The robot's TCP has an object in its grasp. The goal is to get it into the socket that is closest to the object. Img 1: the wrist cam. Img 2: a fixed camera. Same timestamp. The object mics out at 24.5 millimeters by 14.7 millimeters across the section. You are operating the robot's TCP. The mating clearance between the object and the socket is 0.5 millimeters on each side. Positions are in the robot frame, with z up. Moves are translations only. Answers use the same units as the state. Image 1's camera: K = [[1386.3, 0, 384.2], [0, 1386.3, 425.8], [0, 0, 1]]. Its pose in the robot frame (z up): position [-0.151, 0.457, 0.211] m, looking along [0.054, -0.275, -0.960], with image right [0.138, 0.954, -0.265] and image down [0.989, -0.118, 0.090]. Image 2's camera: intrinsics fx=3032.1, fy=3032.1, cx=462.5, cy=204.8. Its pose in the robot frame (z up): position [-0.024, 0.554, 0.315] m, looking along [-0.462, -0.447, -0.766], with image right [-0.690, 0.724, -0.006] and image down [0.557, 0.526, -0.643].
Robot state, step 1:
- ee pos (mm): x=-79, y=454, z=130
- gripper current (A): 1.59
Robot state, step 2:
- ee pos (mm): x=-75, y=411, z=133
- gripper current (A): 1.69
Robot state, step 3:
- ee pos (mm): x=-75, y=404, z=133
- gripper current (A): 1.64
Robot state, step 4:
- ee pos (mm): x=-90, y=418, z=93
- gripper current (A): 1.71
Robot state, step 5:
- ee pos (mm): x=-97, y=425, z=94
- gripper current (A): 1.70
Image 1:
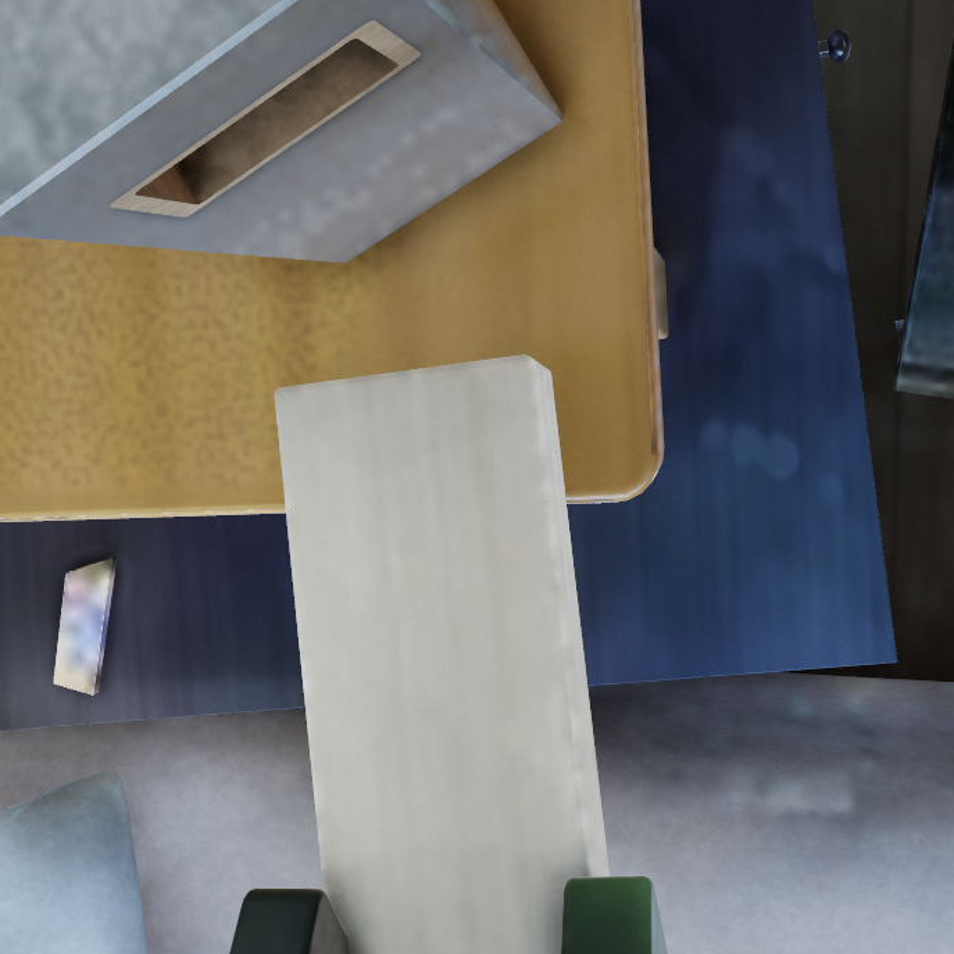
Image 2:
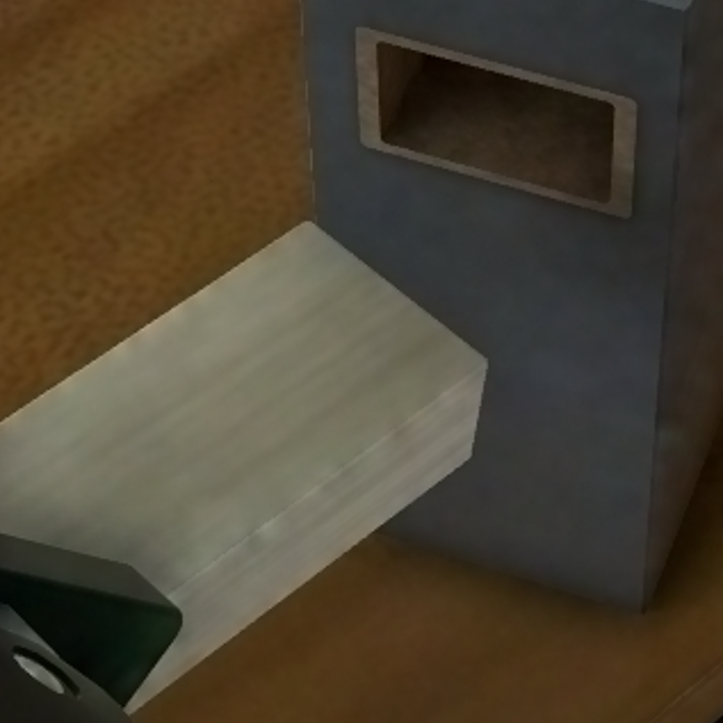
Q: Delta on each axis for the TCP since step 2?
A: x=-22, y=14, z=-39
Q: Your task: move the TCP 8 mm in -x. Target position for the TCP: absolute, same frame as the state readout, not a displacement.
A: x=-105, y=425, z=94
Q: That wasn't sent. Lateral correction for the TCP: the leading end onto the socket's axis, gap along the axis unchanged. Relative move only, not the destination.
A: x=0, y=1, z=2
